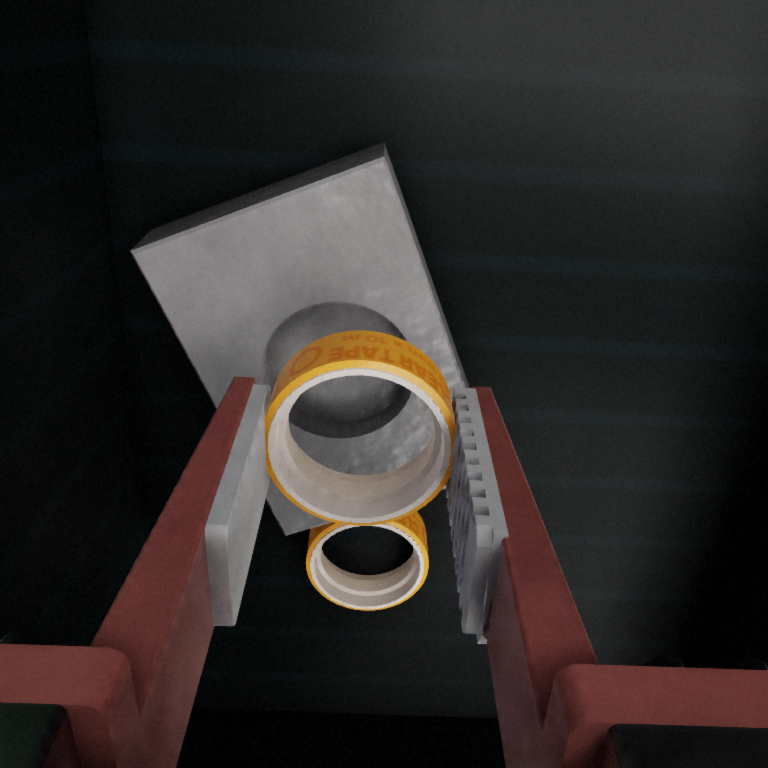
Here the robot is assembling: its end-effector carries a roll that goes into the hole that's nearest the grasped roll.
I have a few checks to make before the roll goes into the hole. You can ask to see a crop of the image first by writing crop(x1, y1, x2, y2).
crop(160, 120, 560, 520)
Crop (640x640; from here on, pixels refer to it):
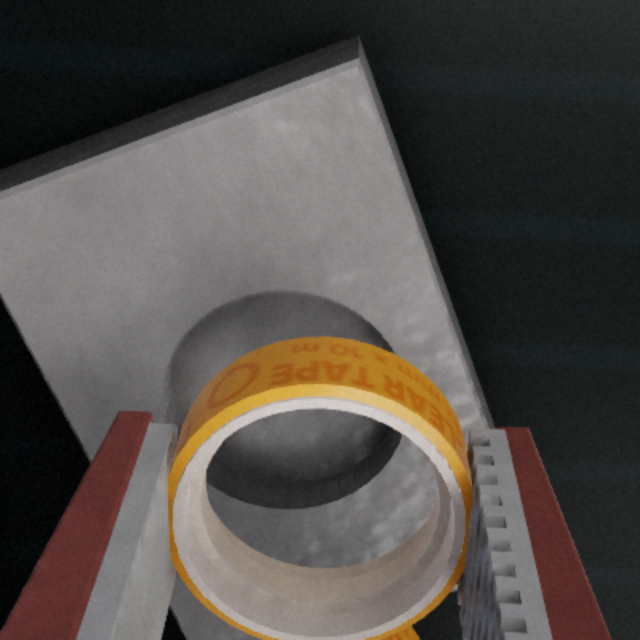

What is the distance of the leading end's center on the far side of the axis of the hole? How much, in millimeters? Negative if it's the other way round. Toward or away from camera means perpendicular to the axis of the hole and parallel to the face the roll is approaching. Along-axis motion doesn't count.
-8.3

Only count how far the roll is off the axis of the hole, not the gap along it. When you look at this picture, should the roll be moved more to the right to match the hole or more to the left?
left

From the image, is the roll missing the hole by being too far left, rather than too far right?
No

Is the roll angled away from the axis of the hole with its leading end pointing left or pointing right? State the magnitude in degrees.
0°

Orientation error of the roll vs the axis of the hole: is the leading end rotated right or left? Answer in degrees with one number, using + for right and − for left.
0
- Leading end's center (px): (322, 466)
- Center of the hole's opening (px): (285, 405)
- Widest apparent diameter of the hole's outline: 245 px
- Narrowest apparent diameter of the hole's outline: 217 px
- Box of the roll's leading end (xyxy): [178, 334, 465, 583]
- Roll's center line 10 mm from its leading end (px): (320, 511)
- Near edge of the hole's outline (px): (293, 291)
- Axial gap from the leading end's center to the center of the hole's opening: 30.7 mm
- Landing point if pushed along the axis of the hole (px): (327, 357)
